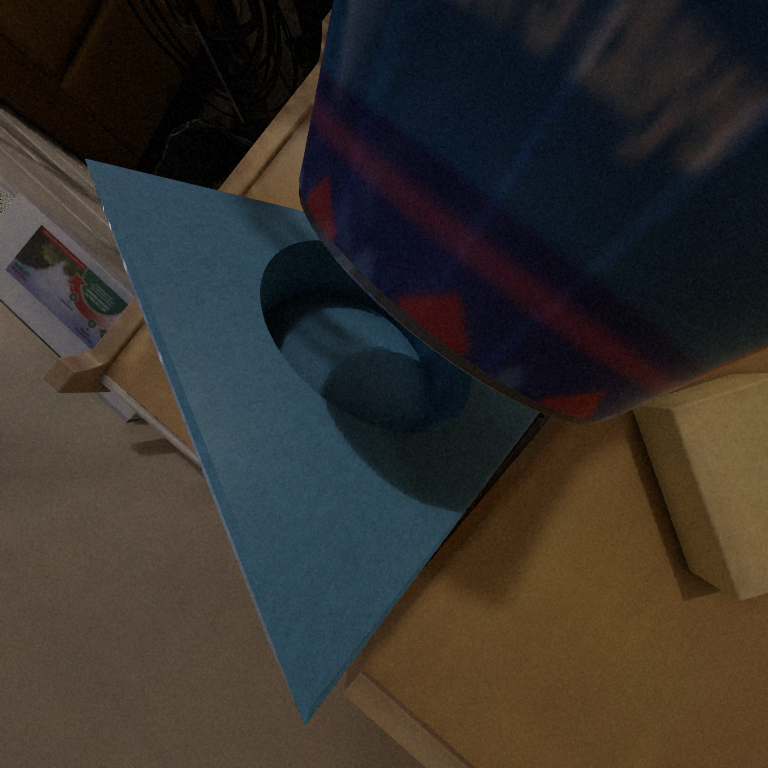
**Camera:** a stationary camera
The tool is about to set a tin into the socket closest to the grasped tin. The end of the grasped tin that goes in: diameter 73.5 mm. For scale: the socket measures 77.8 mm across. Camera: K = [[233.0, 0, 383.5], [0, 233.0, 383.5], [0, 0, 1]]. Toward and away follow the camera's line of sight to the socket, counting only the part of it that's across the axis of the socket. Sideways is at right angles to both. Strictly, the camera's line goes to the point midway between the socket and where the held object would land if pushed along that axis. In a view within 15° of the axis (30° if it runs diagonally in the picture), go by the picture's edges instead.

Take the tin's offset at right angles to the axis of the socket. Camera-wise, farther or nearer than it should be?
Nearer
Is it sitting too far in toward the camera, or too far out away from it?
Too far in toward the camera
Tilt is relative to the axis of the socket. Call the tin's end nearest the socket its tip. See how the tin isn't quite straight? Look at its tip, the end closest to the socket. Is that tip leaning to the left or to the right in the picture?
Right
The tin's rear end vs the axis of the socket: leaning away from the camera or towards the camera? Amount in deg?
away, 6°
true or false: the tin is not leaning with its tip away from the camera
true
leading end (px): (466, 282)
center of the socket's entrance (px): (387, 322)
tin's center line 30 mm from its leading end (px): (612, 95)
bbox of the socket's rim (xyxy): [261, 240, 470, 432]
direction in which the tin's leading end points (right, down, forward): [-0.46, 0.60, 0.66]
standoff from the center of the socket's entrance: 29.4 mm
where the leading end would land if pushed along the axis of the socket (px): (396, 355)
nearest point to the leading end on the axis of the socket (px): (447, 245)
